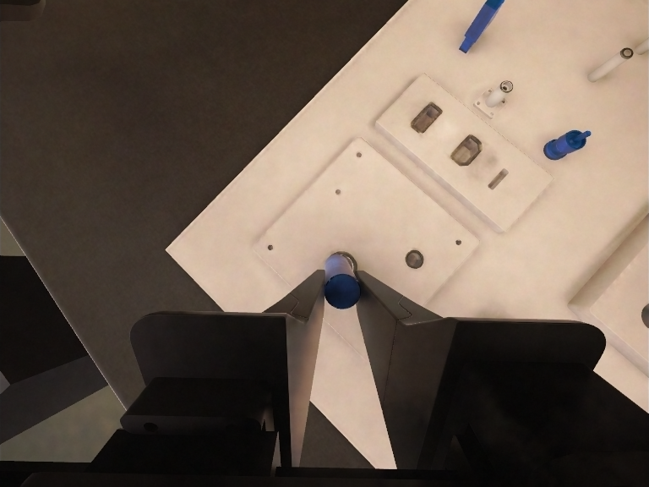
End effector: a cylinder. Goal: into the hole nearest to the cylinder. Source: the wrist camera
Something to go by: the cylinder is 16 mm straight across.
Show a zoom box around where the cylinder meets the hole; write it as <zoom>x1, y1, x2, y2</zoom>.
<zoom>290, 220, 390, 320</zoom>
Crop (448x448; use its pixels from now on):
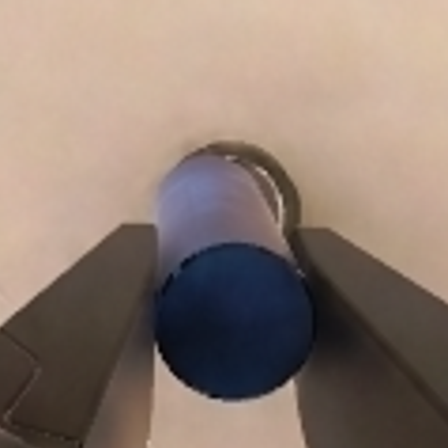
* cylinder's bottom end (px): (208, 208)
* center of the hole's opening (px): (227, 214)
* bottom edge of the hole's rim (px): (227, 271)
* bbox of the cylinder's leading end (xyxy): [153, 155, 262, 261]
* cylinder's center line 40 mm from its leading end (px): (228, 295)
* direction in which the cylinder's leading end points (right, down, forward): [0.00, -0.13, 0.99]
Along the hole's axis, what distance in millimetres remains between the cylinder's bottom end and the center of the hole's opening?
Unclear from nearly end-on: about 0 to 9 mm. A side view would settle it.
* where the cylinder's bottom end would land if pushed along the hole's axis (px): (207, 207)
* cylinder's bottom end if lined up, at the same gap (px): (228, 215)
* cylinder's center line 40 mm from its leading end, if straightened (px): (212, 217)
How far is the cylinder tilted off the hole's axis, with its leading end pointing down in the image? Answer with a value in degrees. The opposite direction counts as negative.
-12
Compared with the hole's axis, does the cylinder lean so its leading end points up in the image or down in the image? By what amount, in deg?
up, 12°
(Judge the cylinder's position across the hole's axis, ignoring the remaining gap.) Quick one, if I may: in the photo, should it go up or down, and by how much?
Down, 0.9 mm
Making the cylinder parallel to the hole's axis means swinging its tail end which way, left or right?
left
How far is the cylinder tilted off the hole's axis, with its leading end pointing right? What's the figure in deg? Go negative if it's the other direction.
-2
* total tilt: 12°
